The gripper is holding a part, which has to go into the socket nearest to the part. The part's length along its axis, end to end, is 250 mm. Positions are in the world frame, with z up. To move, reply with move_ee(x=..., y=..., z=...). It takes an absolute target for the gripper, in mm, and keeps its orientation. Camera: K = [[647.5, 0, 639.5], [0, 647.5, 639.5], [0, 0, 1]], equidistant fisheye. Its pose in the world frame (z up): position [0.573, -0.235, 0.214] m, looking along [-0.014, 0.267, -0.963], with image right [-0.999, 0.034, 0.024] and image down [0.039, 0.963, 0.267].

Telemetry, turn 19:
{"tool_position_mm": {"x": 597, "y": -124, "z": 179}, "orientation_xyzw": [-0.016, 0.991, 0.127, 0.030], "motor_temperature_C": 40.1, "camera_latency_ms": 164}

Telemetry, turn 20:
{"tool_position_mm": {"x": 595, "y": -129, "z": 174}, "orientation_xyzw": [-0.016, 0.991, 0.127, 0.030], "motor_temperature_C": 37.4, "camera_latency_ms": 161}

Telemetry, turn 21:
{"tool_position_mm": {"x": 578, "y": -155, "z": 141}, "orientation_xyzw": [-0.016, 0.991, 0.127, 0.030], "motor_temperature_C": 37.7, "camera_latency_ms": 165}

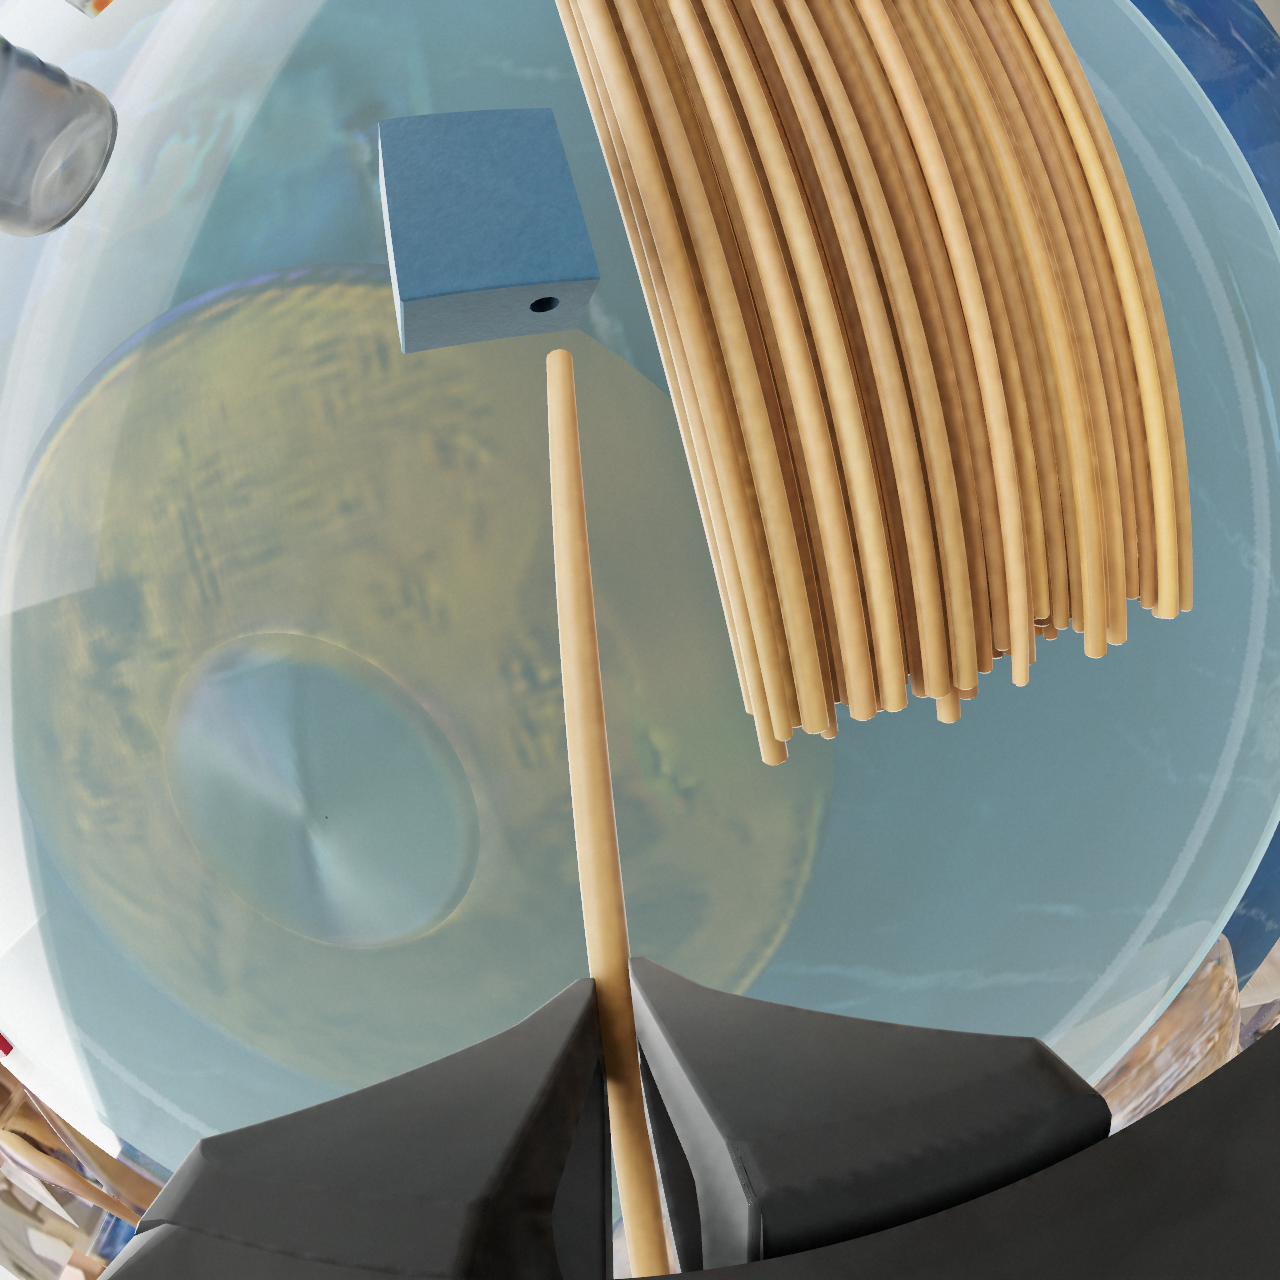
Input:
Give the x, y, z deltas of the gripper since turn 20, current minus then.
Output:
{"x": -17, "y": -26, "z": -33}

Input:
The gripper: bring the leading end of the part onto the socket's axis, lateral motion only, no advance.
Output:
move_ee(x=579, y=-154, z=137)

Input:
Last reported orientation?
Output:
[-0.016, 0.991, 0.127, 0.030]
